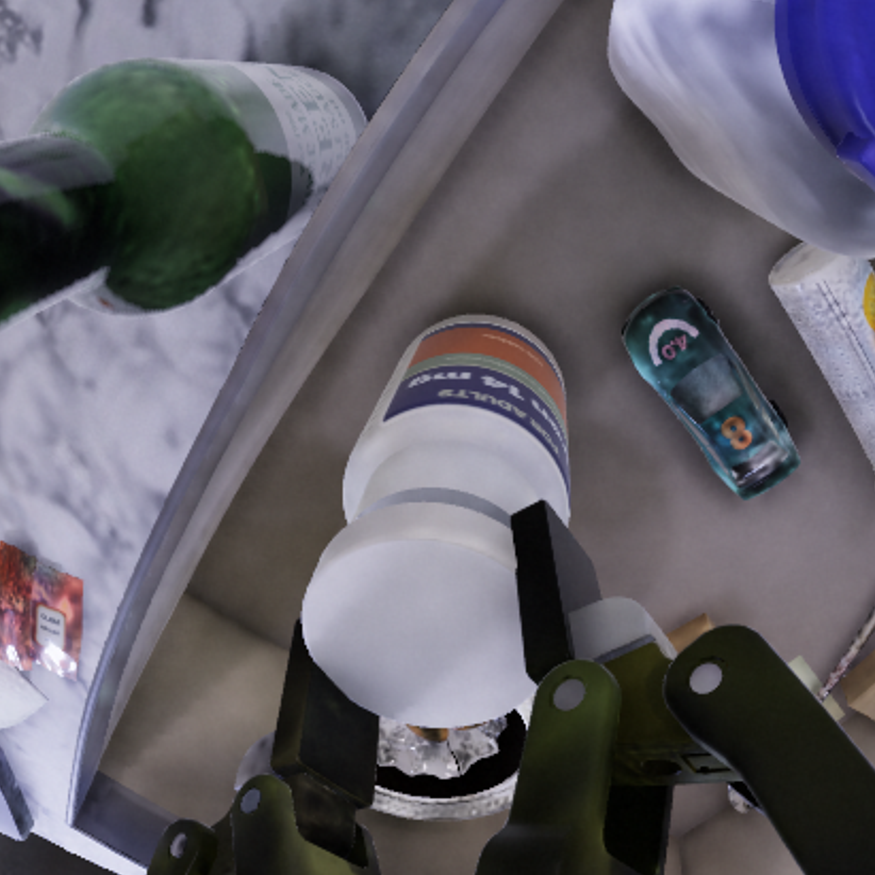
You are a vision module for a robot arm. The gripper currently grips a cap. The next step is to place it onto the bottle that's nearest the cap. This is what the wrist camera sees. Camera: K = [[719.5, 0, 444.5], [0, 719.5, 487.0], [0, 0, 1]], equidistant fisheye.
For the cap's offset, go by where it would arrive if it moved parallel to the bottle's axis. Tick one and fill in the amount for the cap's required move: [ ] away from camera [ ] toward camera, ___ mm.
Toward camera, 1.7 mm

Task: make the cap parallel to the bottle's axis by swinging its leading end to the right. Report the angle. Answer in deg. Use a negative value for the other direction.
0

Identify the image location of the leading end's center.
[433, 607]

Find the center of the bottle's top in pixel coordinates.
[439, 577]

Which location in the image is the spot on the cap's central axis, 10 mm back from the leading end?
[426, 641]

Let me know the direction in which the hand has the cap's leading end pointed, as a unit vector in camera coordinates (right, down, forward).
[0.11, -0.49, 0.86]

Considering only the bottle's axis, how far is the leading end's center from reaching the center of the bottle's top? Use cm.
0.73 cm

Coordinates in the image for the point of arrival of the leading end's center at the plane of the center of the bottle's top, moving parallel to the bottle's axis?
[438, 583]

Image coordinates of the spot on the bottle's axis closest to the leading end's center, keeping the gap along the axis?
[434, 600]
